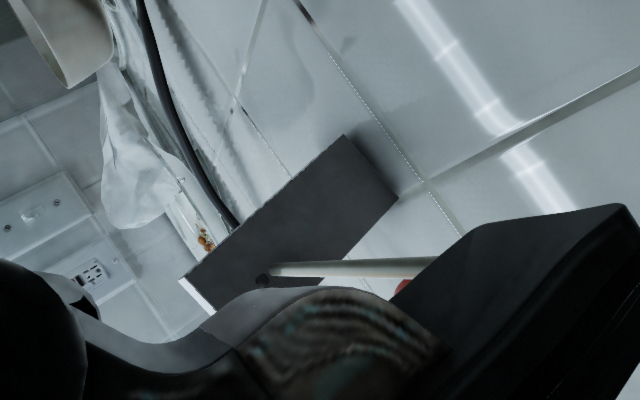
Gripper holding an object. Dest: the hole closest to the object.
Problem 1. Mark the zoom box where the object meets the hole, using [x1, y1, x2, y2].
[220, 230, 320, 330]
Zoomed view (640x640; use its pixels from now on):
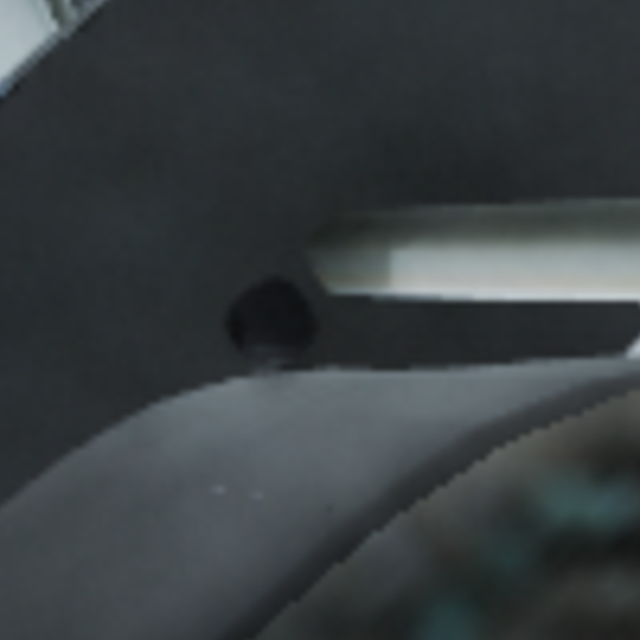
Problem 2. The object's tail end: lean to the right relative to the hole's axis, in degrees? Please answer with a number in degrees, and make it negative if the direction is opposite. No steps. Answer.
1.0
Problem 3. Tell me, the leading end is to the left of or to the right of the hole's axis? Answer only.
Right
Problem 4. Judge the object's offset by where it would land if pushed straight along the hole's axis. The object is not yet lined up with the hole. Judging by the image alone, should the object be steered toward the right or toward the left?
Toward the left
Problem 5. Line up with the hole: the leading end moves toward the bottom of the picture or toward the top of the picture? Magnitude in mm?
Down, 4.0 mm
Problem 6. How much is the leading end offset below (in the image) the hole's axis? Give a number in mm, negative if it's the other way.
-4.0
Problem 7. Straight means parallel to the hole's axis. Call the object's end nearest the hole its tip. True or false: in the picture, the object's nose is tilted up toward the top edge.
True
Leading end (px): (346,252)
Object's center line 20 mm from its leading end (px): (449,251)
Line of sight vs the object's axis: 15.5 degrees
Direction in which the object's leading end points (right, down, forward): [-0.36, 0.14, 0.92]
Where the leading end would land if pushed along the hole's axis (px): (325,257)
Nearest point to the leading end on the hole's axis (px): (291,321)
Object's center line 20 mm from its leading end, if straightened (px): (443,232)
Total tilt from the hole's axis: 3.0 degrees
